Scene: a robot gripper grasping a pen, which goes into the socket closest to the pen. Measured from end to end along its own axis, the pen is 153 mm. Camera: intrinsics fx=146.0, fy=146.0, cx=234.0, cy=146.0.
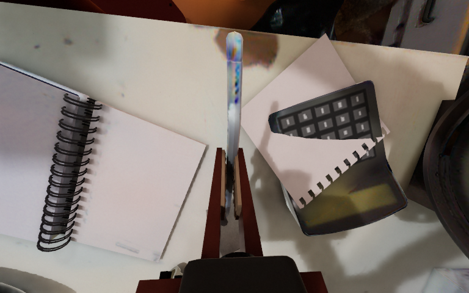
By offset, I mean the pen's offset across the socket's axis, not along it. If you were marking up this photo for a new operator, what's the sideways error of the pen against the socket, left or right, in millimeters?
Right, 2 mm

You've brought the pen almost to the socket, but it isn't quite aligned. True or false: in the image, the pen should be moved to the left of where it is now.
True

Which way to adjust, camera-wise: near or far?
Far.

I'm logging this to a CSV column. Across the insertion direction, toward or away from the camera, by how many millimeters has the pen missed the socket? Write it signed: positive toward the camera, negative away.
4

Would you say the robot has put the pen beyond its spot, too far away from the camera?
No
